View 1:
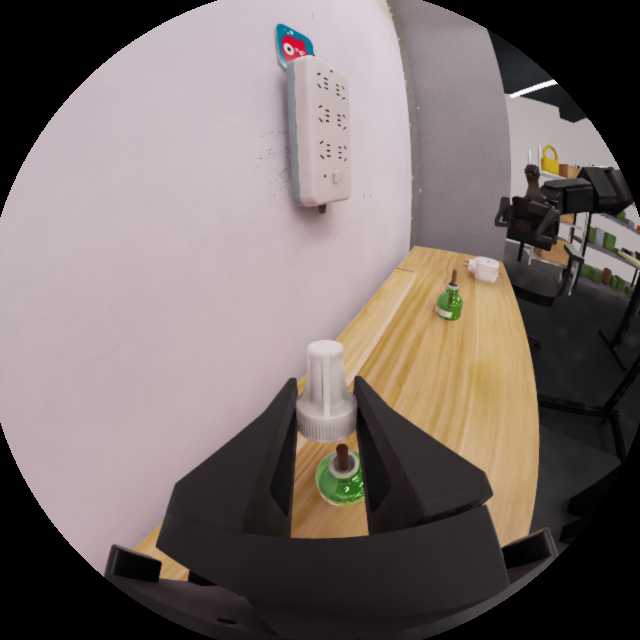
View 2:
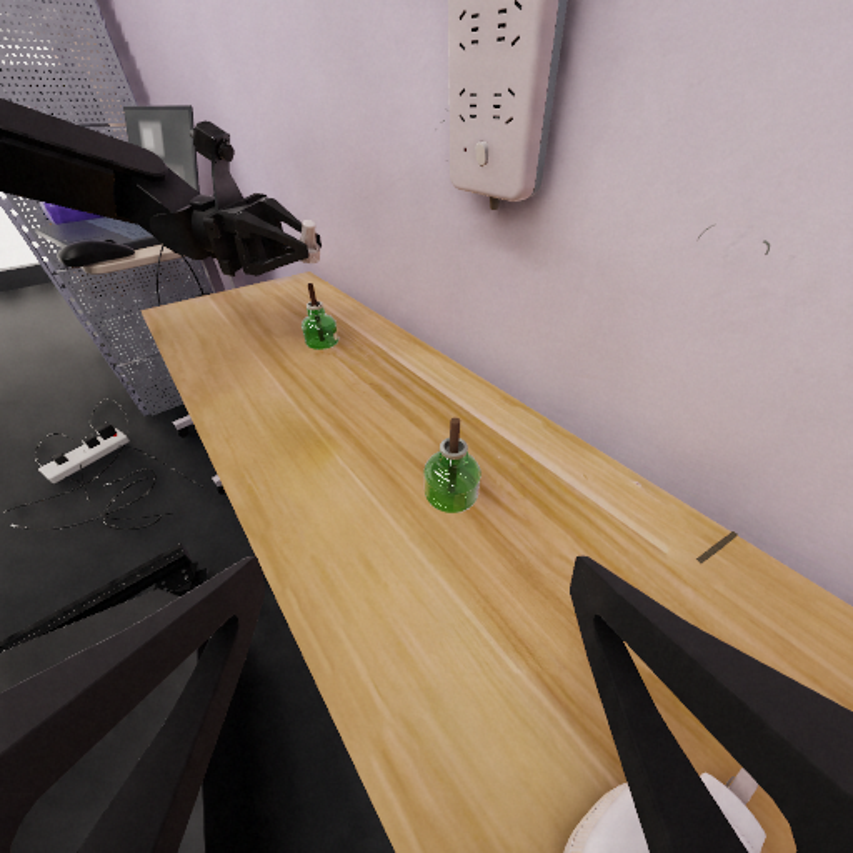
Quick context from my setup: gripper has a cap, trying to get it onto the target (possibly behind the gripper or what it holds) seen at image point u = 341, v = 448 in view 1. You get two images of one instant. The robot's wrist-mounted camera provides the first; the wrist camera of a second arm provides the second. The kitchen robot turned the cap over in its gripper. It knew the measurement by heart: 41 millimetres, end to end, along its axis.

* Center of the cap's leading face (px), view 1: (326, 423)
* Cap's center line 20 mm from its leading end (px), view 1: (326, 388)
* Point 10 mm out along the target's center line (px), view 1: (341, 441)
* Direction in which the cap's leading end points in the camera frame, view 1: [0.03, 0.97, 0.22]
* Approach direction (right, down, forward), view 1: [0.11, 0.83, 0.55]
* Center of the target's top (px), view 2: (310, 284)
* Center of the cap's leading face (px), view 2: (307, 256)
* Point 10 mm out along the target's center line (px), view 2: (308, 275)
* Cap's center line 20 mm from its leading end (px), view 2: (308, 240)
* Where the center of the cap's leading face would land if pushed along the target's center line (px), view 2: (312, 282)
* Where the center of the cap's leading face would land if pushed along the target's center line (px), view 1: (331, 448)
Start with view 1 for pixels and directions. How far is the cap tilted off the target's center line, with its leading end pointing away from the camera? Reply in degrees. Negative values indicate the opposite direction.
-20
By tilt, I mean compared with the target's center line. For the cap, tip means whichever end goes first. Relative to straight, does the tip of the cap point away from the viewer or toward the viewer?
toward
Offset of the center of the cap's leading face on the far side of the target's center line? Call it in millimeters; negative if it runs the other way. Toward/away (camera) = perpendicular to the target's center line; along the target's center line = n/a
0.8
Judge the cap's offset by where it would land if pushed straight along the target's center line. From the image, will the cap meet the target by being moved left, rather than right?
No
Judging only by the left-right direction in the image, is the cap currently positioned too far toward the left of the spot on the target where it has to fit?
Yes
